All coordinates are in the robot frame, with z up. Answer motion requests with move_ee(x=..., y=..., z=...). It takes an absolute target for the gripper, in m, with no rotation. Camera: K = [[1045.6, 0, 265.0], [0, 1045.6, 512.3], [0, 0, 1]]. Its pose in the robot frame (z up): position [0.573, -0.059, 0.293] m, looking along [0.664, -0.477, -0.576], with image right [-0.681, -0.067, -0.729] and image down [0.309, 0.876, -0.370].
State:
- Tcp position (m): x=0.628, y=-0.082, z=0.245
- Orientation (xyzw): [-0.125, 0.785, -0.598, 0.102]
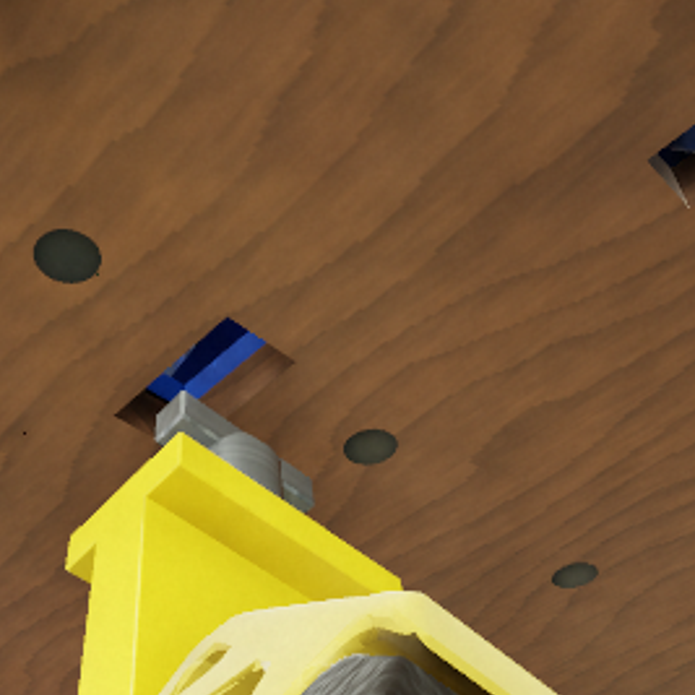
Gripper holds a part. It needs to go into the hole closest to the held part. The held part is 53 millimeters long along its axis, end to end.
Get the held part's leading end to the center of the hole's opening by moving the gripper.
move_ee(x=0.635, y=-0.093, z=0.244)
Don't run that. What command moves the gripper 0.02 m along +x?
move_ee(x=0.648, y=-0.082, z=0.245)
